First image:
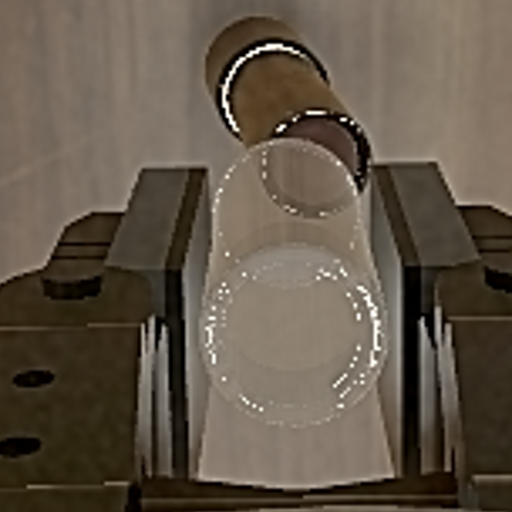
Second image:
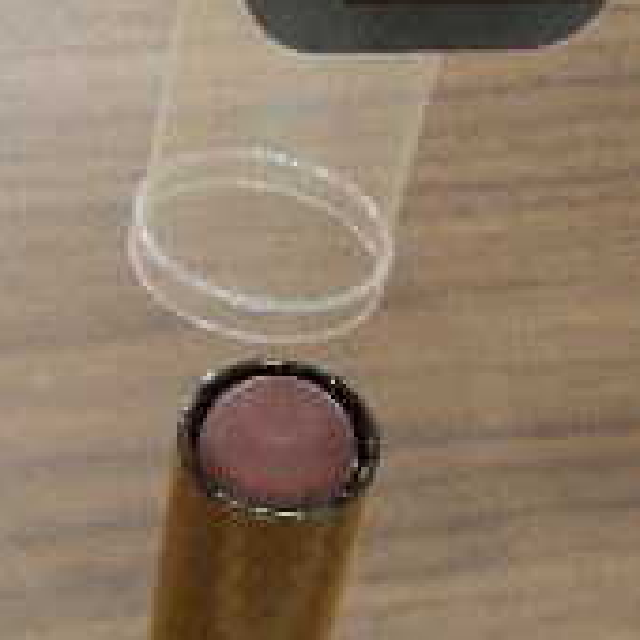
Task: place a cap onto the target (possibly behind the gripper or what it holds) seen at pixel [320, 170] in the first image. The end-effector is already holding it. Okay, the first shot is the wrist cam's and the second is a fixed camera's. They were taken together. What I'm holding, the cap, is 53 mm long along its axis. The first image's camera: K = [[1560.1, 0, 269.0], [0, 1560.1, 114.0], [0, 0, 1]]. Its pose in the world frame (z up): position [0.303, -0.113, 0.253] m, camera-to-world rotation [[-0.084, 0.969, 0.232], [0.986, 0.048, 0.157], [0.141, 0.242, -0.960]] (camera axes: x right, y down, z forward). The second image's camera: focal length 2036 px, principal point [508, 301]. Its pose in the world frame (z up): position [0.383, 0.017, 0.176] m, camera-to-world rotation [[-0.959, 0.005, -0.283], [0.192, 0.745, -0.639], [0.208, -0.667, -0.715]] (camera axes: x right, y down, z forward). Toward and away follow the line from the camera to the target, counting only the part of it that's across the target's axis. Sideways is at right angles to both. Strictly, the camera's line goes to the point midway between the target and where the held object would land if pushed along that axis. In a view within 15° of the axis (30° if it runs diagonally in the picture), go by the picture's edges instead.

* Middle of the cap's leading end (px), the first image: [286, 210]
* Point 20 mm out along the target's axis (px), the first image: [350, 218]
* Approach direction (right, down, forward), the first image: [-0.14, -0.24, 0.96]
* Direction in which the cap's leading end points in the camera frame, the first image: [0.00, -0.16, 0.99]
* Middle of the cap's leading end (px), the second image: [257, 260]
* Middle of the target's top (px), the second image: [286, 407]
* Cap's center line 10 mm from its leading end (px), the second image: [283, 144]
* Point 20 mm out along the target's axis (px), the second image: [325, 214]
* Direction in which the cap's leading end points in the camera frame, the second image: [-0.25, 0.77, 0.59]
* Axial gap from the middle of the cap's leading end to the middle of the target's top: 9.5 mm
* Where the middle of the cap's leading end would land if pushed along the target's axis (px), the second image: [242, 348]
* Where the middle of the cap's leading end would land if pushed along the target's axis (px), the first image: [275, 188]
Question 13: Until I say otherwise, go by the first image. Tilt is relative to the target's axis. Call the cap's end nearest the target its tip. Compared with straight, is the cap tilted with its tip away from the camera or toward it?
It's tilted with its tip away from the camera.
